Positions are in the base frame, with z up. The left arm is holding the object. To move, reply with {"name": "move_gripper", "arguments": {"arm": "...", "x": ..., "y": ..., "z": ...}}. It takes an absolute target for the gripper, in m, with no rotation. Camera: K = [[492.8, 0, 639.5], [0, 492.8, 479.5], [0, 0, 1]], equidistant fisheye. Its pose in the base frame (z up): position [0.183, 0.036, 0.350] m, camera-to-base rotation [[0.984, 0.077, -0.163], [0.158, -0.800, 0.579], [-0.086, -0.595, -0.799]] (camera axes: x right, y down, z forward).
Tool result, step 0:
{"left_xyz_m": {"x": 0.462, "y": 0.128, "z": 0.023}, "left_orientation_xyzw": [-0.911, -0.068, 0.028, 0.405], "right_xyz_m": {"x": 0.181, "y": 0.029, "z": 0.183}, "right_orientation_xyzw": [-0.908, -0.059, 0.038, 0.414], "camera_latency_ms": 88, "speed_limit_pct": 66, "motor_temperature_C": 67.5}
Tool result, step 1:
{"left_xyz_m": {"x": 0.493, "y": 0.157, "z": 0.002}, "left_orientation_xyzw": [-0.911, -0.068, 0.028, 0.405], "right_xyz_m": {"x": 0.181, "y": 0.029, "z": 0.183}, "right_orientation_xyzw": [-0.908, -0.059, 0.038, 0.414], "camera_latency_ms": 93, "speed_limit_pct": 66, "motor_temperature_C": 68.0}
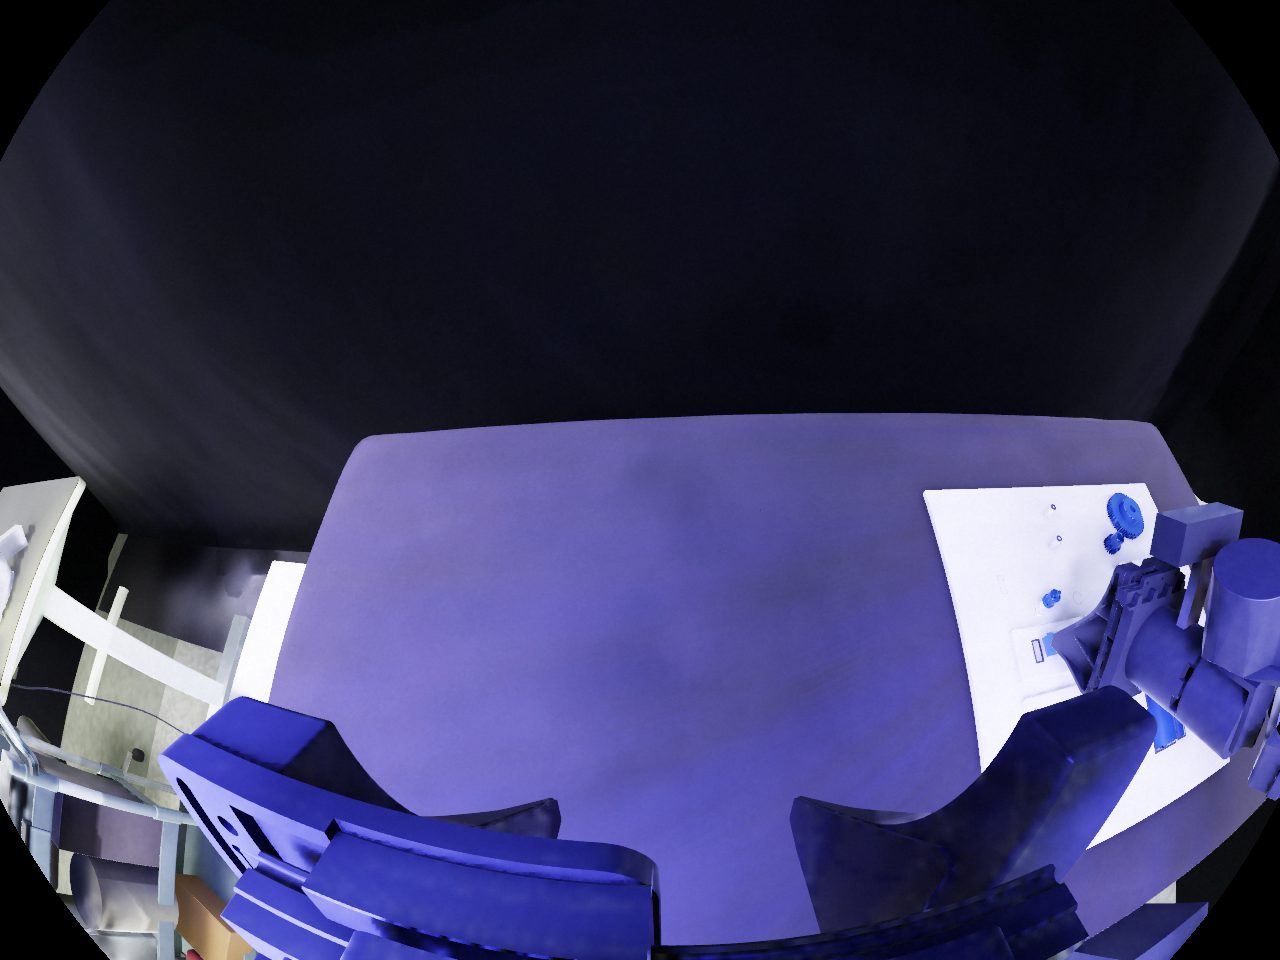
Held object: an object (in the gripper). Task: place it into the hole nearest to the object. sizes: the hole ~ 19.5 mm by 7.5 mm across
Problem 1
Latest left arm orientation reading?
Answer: [-0.911, -0.068, 0.028, 0.405]
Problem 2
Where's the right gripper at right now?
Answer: {"x": 0.181, "y": 0.029, "z": 0.183}
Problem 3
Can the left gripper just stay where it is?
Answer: {"name": "move_gripper", "arguments": {"arm": "left", "x": 0.493, "y": 0.157, "z": 0.002}}
